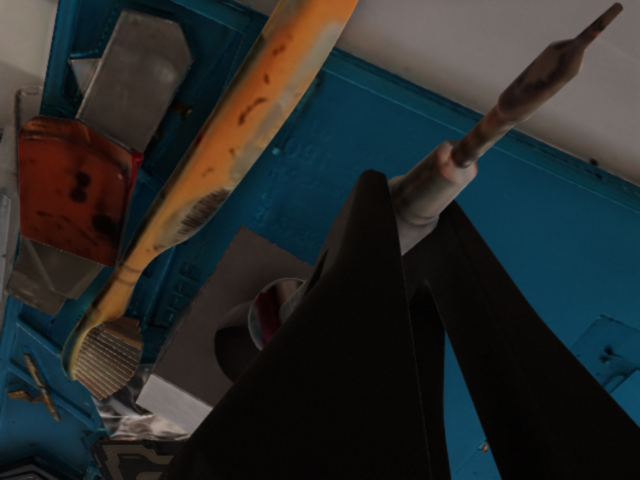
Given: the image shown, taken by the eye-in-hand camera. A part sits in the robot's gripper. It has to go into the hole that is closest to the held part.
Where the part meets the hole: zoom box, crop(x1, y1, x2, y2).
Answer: crop(170, 230, 390, 450)
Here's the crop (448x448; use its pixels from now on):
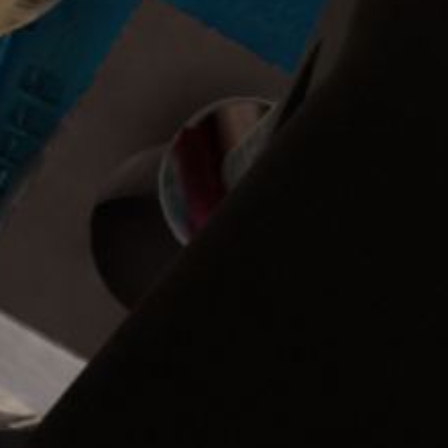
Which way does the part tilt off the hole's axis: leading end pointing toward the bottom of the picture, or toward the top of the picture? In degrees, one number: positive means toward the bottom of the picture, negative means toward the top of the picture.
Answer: +1
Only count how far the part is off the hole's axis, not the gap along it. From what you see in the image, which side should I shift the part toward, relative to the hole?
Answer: The left
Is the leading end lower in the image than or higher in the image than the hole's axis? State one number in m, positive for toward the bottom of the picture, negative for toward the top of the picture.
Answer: -0.0047
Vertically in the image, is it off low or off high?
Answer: High
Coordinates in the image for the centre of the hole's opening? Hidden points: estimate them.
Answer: (183,234)
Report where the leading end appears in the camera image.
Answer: (237,190)
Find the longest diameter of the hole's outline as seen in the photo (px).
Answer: 190 px
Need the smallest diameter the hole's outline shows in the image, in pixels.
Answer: 182 px
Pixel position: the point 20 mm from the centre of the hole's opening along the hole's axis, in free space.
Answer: (223,198)
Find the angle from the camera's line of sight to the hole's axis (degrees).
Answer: 17°
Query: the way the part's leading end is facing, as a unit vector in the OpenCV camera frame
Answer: [-0.29, 0.34, 0.89]
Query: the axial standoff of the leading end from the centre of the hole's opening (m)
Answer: 0.0050 m
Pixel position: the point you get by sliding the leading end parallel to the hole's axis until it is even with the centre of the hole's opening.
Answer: (227,199)
